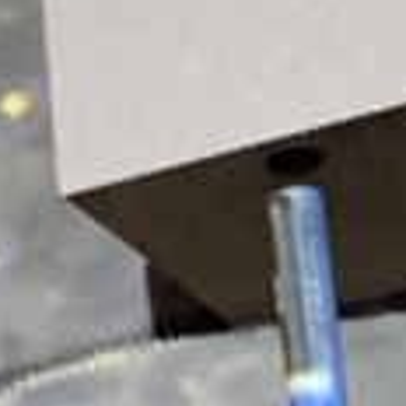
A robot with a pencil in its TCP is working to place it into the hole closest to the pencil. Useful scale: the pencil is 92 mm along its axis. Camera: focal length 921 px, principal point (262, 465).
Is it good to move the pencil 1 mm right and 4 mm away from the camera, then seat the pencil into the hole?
No. Tilt the pencil's tail end 9° toward the camera, pivoting on its leading end. Then make that move, and push it straight in.
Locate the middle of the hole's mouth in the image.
(295, 161)
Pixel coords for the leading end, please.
(293, 196)
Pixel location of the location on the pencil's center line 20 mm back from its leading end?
(309, 332)
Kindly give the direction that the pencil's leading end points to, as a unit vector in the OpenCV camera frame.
[-0.12, -0.99, 0.00]
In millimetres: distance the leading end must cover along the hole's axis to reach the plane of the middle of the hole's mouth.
7 mm
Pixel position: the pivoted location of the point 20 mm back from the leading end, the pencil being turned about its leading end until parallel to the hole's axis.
(309, 327)
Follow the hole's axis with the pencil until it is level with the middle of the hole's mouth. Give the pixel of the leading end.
(287, 151)
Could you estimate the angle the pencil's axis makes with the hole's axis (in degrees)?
9
